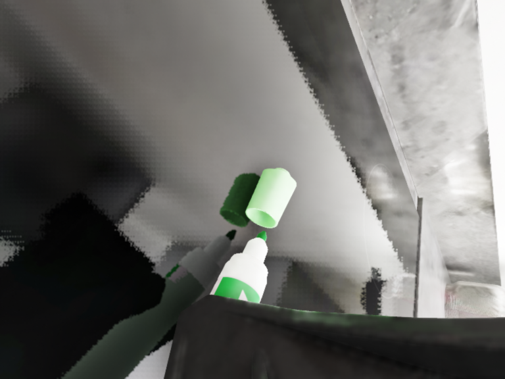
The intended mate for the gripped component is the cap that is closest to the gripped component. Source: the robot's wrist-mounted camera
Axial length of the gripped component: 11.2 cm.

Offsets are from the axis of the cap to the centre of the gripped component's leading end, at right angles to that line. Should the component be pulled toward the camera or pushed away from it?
pulled
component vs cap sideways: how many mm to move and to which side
3.8 mm, left
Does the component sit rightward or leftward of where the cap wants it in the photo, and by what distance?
Rightward, 3.8 mm
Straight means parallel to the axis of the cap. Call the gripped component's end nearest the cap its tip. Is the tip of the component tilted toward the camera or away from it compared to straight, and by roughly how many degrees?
Away from the camera, 16°
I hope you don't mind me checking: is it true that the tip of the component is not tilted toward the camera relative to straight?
Yes
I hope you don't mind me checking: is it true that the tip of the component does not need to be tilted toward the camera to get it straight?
No
